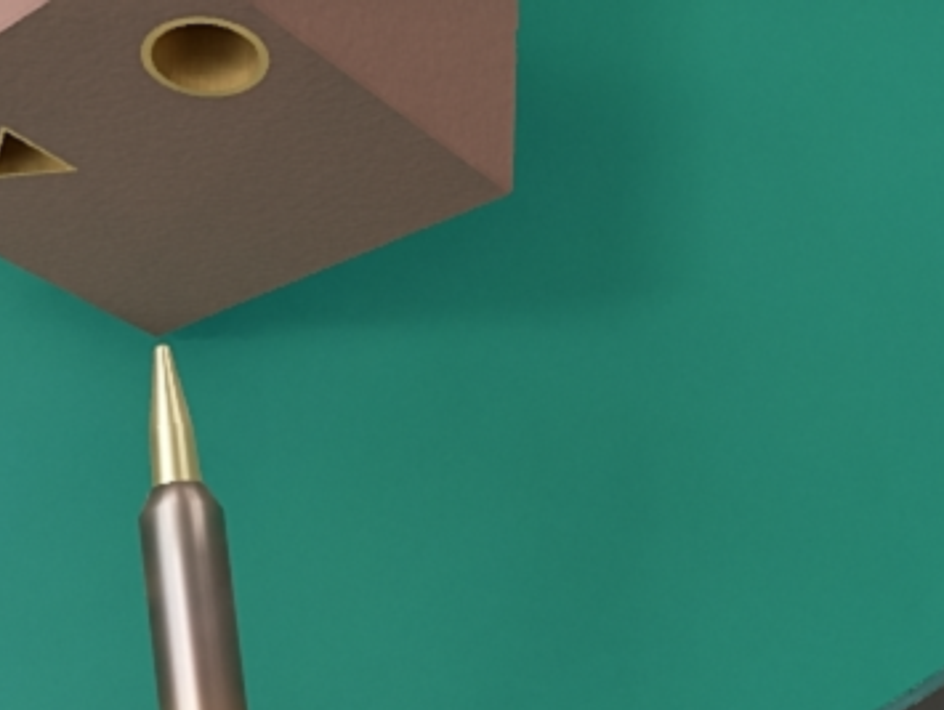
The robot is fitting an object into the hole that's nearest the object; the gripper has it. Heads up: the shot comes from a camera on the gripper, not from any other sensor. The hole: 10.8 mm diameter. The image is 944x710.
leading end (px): (161, 344)
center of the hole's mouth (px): (205, 58)
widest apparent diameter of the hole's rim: 110 px
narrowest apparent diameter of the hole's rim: 67 px
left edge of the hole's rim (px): (150, 53)
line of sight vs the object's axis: 68°
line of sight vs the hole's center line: 55°
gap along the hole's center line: 0.0347 m
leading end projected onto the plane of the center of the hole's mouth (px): (187, 9)
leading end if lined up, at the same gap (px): (181, 380)
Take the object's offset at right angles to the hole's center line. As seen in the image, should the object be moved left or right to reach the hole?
Right
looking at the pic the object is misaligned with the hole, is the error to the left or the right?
to the left
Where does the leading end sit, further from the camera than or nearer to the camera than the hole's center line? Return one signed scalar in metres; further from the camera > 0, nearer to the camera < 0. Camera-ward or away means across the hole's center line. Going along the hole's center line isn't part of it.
-0.0072
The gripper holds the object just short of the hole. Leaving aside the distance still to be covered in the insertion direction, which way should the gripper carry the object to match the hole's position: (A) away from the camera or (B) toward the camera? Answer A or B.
A
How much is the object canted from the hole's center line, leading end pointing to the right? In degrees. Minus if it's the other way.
-10
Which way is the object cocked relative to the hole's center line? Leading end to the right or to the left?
left
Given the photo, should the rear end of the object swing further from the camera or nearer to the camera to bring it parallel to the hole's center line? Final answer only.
nearer
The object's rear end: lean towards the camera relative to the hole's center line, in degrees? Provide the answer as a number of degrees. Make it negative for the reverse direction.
-3
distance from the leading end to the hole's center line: 0.0075 m
